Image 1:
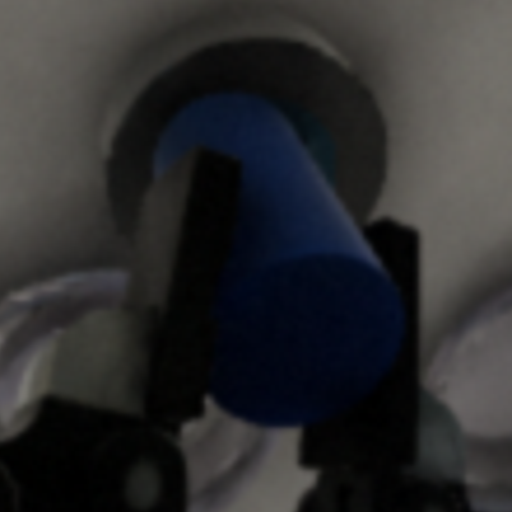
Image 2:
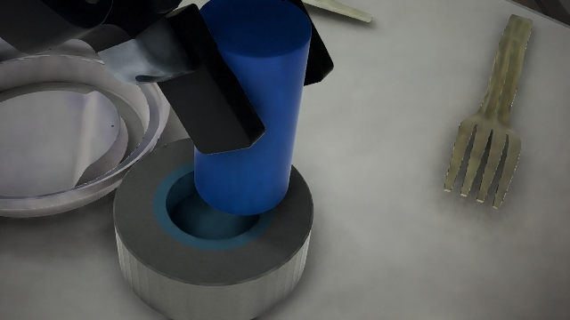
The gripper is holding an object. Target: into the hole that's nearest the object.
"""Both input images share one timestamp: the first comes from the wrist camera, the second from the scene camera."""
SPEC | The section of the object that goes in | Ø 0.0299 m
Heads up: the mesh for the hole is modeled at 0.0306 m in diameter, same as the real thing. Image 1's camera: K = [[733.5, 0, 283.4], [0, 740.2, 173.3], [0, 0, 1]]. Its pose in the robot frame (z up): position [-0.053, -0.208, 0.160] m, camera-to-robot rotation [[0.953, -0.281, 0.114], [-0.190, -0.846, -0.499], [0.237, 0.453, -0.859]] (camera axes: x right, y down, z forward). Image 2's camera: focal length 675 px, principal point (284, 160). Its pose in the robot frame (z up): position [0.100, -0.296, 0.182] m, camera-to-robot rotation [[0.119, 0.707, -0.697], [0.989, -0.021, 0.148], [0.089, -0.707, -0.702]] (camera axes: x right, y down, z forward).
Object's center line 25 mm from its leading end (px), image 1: (252, 219)
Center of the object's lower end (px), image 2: (241, 180)

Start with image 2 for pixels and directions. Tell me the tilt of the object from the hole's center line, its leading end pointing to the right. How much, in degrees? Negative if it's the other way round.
-1

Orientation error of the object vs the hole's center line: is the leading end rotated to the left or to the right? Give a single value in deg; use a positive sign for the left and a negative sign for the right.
+1
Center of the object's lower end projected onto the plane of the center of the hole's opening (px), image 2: (241, 189)
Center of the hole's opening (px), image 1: (253, 178)
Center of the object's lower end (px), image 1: (226, 160)
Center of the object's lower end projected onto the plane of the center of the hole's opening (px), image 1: (223, 151)
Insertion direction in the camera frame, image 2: [-0.09, 0.71, 0.70]
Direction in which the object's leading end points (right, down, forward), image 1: [-0.25, -0.43, 0.87]
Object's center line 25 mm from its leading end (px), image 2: (247, 122)
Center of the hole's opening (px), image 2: (215, 201)
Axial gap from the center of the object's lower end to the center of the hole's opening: 0.0044 m

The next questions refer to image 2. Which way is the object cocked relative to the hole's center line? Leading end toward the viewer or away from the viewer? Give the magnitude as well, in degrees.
1° away
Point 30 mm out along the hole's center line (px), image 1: (286, 254)

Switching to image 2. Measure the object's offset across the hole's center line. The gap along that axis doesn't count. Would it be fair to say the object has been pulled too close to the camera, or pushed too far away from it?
pushed

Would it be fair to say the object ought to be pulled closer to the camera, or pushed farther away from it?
pulled
